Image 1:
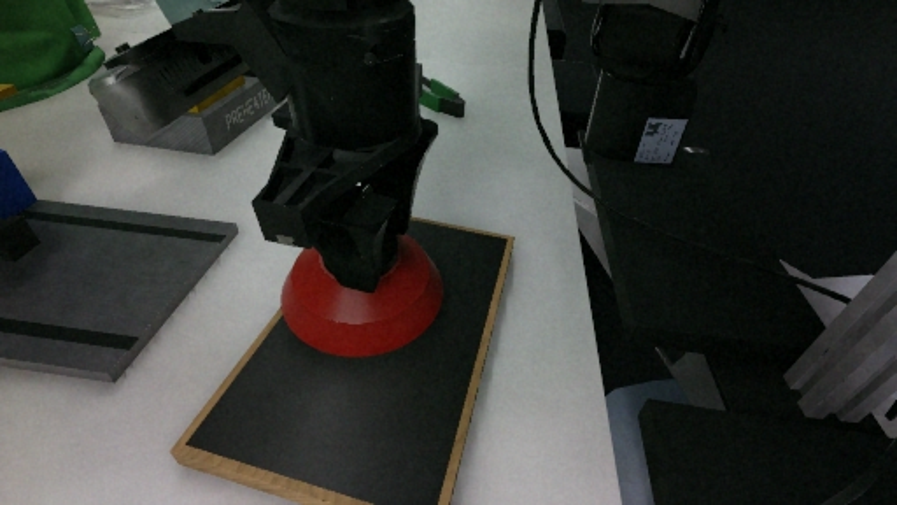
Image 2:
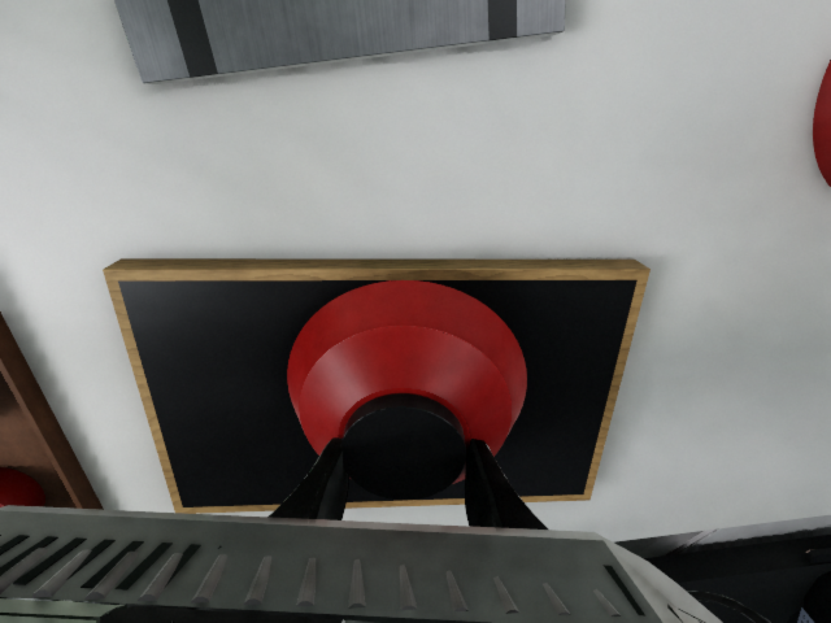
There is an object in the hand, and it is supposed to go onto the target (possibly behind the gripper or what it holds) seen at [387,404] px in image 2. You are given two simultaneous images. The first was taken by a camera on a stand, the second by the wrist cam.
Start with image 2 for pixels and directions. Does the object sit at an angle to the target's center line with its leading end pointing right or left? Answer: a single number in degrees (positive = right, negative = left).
4
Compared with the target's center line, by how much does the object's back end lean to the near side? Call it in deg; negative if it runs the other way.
-2
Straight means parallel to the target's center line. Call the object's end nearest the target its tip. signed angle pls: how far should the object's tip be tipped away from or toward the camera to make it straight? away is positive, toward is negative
+2°
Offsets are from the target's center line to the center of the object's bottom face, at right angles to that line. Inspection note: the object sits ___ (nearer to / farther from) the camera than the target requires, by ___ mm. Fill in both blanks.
Nearer to, 18 mm
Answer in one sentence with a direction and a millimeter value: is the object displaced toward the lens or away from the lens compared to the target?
It is displaced 18 mm toward the lens.
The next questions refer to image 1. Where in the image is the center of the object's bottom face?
(364,288)
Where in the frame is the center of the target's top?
(385,316)
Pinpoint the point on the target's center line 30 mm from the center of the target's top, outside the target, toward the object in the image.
(384,284)
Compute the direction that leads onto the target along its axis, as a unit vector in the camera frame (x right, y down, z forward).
[-0.05, 0.77, 0.64]
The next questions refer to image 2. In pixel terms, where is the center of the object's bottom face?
(406,389)
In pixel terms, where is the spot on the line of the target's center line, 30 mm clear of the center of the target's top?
(387,448)
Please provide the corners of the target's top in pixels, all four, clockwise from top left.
(100,268), (652,268), (590,501), (174,515)
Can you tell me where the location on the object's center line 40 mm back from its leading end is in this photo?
(403,457)
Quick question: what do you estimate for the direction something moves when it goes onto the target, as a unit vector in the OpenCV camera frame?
[-0.06, -0.43, 0.90]
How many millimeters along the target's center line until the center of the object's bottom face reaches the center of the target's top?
13 mm
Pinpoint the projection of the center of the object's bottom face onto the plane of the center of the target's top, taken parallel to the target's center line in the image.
(405,373)
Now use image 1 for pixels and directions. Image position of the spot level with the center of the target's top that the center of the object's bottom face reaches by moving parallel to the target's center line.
(365,301)
